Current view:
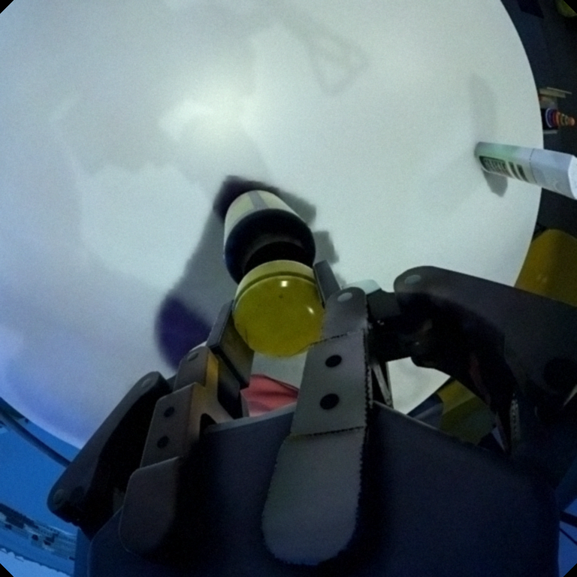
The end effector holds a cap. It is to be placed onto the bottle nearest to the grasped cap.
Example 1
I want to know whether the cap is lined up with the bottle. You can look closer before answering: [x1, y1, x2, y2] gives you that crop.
[200, 210, 350, 360]
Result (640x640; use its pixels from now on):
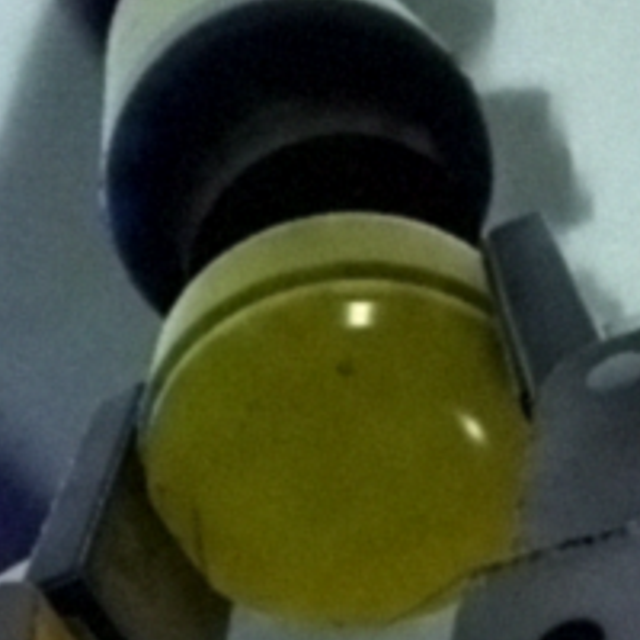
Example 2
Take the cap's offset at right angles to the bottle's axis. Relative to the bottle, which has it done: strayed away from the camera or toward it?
away
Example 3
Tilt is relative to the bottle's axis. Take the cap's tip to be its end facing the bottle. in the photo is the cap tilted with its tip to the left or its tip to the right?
right
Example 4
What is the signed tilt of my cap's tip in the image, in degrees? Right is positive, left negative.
8°
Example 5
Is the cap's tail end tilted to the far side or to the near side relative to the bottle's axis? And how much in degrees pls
far side, 1 deg
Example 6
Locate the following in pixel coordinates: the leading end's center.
(348, 392)
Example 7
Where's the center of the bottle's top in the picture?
(338, 278)
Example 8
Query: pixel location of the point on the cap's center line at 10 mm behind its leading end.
(354, 451)
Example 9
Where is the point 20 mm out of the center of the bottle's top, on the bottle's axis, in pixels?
(375, 373)
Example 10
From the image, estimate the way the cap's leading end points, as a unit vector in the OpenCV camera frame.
[-0.07, -0.51, 0.85]
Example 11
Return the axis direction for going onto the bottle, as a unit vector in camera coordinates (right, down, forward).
[-0.20, -0.46, 0.86]
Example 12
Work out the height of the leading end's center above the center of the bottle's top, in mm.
8.2 mm
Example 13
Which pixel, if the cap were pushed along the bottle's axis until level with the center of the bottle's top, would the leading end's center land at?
(335, 353)
